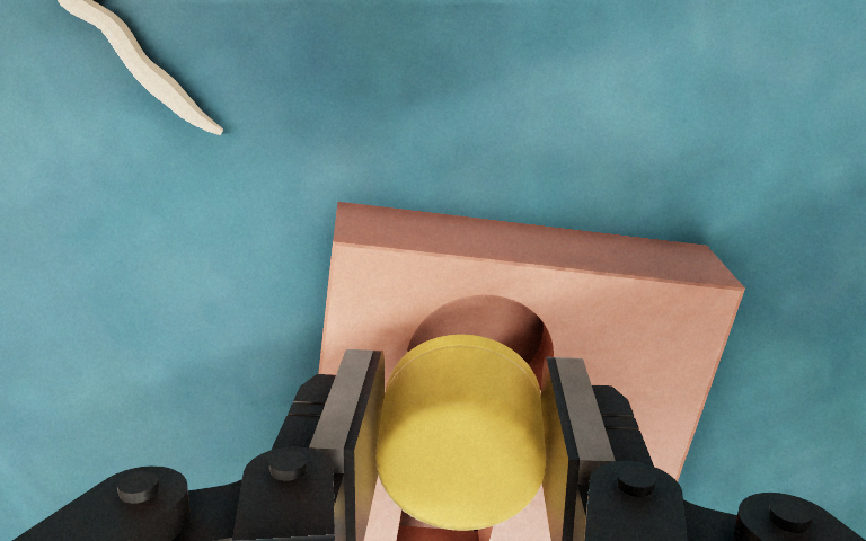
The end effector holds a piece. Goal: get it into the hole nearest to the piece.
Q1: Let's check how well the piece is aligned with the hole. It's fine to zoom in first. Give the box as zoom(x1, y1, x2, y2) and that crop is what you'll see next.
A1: zoom(250, 161, 630, 541)
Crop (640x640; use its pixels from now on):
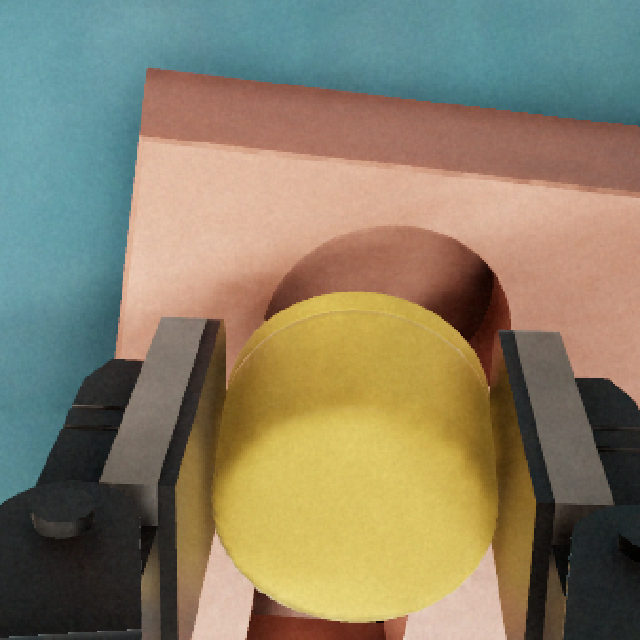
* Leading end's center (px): (357, 405)
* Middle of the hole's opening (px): (386, 336)
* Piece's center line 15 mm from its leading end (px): (354, 487)
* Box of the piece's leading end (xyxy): [226, 292, 489, 510]
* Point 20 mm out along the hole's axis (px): (406, 429)
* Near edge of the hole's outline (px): (367, 227)
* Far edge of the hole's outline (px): (405, 436)
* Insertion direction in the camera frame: [-0.06, -0.43, 0.90]

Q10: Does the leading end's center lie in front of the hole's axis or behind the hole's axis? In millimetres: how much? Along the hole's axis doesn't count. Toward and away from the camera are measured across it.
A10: 1.4 mm in front

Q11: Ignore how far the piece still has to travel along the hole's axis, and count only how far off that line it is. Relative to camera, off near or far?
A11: Near
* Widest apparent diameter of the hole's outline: 250 px
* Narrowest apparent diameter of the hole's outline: 211 px
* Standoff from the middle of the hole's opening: 15.6 mm
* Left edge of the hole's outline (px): (264, 359)

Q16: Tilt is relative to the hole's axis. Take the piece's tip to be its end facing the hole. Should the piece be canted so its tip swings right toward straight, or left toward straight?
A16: Left

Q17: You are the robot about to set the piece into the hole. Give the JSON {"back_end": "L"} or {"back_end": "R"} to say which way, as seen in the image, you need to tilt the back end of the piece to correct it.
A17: {"back_end": "R"}
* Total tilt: 7 degrees
